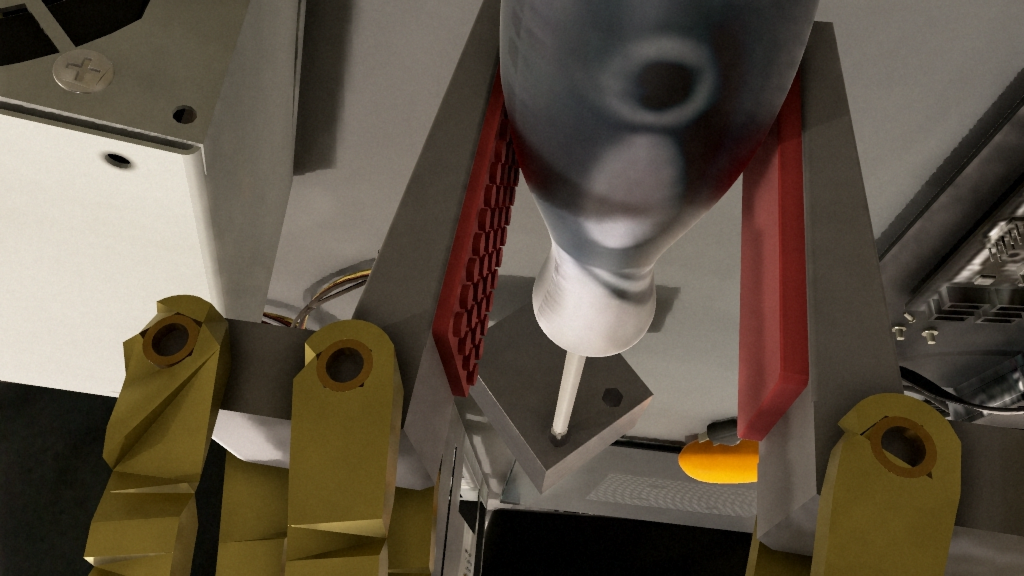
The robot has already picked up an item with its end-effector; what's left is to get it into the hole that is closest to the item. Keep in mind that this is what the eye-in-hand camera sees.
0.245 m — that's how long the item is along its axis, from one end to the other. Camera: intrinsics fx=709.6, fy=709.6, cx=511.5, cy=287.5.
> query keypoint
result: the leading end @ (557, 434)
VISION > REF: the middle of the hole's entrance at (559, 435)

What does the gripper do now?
It's lined up and straight, so guide it straight in.
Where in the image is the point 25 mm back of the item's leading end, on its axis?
(561, 417)
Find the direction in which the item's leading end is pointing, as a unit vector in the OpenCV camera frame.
[0.00, 0.44, 0.90]
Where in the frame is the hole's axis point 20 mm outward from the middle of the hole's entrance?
(562, 421)
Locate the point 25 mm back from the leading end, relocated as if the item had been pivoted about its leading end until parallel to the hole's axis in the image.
(562, 417)
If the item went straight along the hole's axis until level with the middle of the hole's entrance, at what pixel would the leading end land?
(557, 435)
